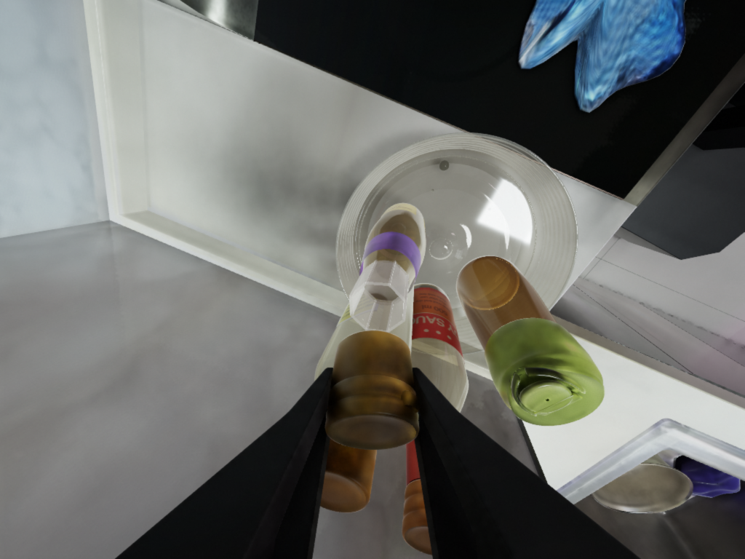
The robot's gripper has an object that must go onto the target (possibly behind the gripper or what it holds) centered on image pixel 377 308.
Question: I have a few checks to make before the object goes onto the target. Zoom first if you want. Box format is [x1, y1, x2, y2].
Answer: [230, 190, 510, 470]
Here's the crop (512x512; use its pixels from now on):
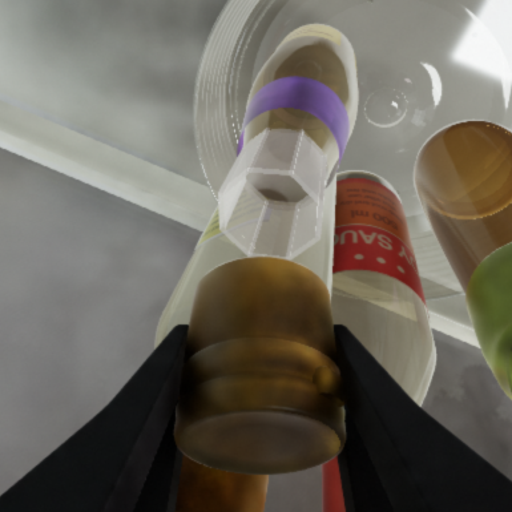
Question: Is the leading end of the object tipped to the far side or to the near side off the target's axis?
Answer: near side
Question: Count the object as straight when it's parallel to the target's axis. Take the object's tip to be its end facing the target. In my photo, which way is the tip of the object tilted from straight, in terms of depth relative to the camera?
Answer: Toward the camera
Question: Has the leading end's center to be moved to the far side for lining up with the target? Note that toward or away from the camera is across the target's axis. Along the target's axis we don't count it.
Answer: no
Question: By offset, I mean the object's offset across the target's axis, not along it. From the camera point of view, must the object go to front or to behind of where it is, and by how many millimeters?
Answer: To front, 17.7 mm
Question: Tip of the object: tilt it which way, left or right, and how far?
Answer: 11° to the right
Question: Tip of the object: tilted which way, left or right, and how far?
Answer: 11° to the left
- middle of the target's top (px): (269, 216)
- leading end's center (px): (261, 299)
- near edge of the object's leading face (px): (277, 255)
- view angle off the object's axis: 55°
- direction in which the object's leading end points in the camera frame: [0.01, -0.61, 0.79]
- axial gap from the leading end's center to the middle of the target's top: 10.2 mm
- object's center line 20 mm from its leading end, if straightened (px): (245, 363)
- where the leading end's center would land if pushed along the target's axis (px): (268, 274)
